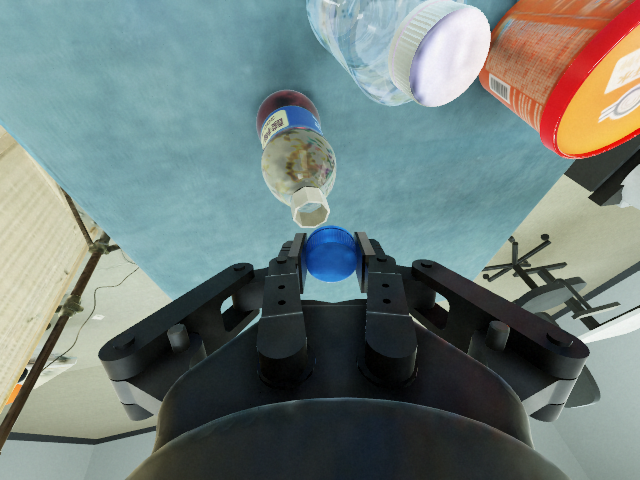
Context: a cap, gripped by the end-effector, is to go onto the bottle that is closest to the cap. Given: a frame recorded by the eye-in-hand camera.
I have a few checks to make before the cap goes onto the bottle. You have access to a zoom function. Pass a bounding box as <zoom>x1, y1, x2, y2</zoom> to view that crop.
<zoom>260, 170, 370, 280</zoom>
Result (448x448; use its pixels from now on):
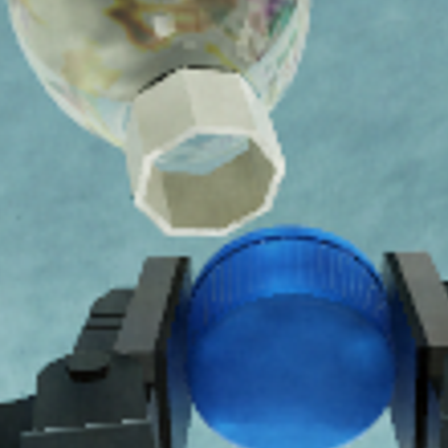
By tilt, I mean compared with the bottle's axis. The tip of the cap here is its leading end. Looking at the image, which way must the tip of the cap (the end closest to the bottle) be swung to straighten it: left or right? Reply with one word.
left
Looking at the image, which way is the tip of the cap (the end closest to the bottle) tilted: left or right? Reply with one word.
right
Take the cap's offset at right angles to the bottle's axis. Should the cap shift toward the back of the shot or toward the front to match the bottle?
Toward the front
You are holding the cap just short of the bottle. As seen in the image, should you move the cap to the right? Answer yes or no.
No
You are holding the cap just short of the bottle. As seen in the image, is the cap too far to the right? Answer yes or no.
Yes
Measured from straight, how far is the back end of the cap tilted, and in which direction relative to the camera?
18.8°, toward the camera
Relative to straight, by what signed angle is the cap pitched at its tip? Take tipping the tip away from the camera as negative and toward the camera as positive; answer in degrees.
-18.8°
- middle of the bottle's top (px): [209, 184]
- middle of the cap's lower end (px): [287, 311]
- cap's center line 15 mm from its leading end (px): [290, 370]
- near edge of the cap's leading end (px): [269, 225]
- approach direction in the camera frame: [-0.19, -0.74, 0.65]
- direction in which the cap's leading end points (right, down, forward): [0.01, -0.53, 0.85]
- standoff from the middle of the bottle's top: 23.2 mm
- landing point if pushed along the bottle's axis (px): [257, 208]
